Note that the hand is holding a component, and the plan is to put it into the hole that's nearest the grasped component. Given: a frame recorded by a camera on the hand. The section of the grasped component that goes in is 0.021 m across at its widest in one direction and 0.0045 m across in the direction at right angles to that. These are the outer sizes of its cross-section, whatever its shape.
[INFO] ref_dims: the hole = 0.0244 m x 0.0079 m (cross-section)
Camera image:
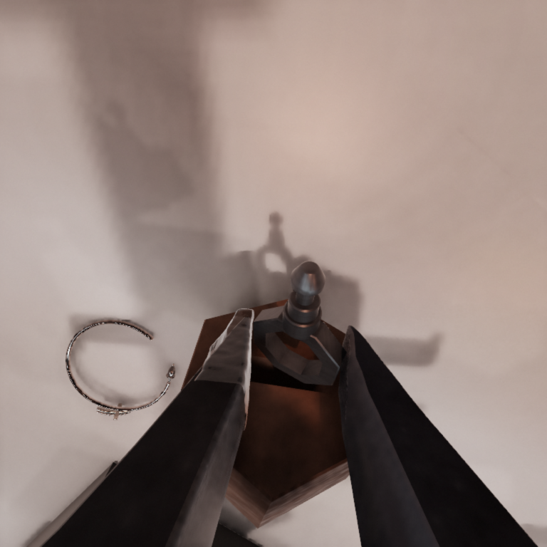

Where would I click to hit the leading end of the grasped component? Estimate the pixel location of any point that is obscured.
(293, 368)
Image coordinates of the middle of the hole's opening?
(281, 372)
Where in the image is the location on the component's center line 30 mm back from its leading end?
(305, 291)
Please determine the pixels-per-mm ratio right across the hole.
3.6
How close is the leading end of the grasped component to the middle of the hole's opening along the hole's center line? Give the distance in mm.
8 mm
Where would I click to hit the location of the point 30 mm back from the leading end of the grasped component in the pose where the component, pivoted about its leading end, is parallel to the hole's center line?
(321, 282)
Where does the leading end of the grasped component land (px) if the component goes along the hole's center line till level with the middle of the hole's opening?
(288, 383)
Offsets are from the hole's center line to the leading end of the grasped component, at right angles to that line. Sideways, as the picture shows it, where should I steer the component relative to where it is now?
Further left
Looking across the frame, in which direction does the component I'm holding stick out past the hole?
To the right.
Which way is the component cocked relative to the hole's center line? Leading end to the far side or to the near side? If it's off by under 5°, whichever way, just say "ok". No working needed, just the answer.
far side
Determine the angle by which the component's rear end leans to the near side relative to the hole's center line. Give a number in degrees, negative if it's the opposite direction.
6.6
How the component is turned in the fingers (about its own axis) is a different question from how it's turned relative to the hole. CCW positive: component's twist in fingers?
-26.5°
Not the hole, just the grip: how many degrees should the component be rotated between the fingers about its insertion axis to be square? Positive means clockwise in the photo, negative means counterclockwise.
-26.5°
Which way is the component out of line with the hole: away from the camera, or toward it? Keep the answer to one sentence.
It is out of line toward the camera.
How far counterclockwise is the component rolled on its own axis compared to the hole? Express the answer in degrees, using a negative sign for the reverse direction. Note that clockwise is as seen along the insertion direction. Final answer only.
-25.0
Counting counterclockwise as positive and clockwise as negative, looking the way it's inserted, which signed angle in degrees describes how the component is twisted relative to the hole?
-25.0°
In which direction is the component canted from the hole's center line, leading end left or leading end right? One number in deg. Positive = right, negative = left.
4.3
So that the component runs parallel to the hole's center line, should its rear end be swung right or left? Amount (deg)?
right, 4.3°
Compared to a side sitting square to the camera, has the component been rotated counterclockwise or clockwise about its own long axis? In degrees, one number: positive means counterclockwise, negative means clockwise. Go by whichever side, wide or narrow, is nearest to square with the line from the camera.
-19.3
